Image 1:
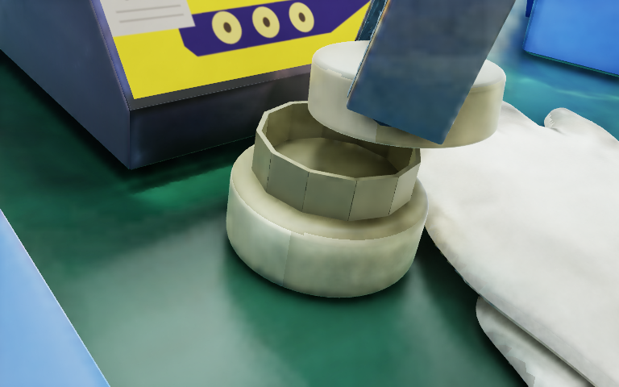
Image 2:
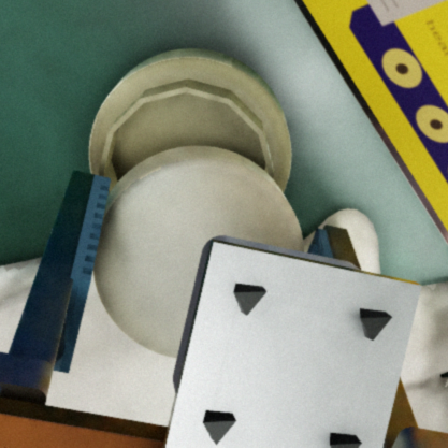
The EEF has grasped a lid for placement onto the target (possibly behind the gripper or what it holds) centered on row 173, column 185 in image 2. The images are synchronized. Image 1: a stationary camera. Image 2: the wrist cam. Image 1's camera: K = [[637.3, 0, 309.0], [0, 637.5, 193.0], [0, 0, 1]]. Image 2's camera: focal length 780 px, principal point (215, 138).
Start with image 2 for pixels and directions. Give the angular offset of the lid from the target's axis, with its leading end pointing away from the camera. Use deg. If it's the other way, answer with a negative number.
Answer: 5
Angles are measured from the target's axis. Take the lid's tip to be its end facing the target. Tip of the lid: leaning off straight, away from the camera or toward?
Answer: Away
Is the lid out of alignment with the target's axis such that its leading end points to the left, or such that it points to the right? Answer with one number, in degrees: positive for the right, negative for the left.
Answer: -7
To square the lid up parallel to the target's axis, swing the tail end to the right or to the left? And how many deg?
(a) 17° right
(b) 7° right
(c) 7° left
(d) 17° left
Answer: c
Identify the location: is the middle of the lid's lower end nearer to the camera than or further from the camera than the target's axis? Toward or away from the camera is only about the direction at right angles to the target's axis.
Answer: Further
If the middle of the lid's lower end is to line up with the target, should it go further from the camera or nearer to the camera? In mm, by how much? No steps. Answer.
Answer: 16.1 mm nearer
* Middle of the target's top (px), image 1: (340, 135)
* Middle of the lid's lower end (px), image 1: (400, 115)
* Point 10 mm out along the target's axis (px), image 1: (346, 102)
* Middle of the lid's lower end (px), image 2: (195, 242)
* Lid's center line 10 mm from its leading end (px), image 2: (198, 255)
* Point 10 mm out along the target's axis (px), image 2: (182, 185)
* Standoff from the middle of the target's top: 6.1 mm
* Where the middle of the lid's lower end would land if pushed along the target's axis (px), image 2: (196, 234)
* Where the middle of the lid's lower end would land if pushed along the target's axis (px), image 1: (396, 134)
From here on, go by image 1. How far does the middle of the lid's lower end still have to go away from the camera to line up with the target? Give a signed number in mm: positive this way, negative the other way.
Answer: -8.0
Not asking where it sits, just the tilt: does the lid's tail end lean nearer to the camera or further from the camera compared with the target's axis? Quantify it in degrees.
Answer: 7° further
